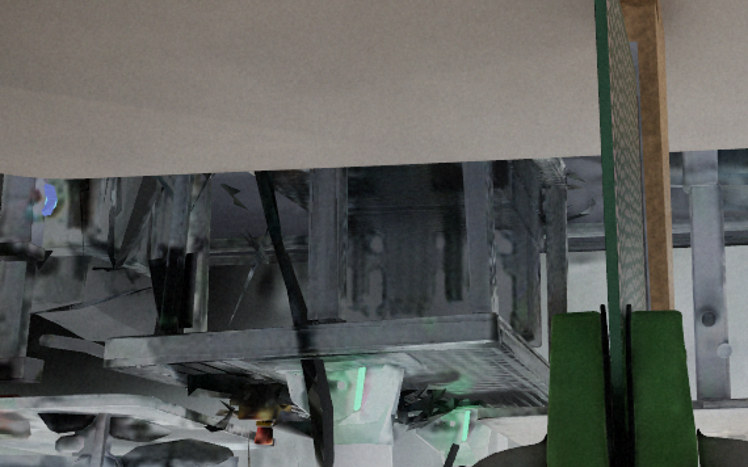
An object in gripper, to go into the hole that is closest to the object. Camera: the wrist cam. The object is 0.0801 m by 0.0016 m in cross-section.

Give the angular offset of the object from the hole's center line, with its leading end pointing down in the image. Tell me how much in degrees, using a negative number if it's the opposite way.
3
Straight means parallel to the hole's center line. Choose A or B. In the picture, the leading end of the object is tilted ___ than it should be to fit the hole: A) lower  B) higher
A
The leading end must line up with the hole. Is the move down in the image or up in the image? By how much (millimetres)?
Down, 3.8 mm
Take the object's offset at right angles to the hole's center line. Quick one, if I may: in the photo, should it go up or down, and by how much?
Down, 3.8 mm
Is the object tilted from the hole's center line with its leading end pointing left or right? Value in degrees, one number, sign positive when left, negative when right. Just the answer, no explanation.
0
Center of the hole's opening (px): (637, 253)
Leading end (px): (639, 238)
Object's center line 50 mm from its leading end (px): (631, 236)
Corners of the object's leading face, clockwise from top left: (629, 72), (635, 72), (650, 403), (643, 404)
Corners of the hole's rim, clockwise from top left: (620, 84), (637, 83), (654, 418), (637, 419)
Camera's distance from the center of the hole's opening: 27.0 cm
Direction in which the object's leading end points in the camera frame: [0.07, -0.02, 1.00]
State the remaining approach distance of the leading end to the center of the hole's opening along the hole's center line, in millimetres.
Hard to tell when looking along the axis: probably 0 to 28 mm. A look from the side would help.
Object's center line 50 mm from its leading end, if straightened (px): (630, 251)
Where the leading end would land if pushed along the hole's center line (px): (640, 237)
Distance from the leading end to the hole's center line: 3.9 mm
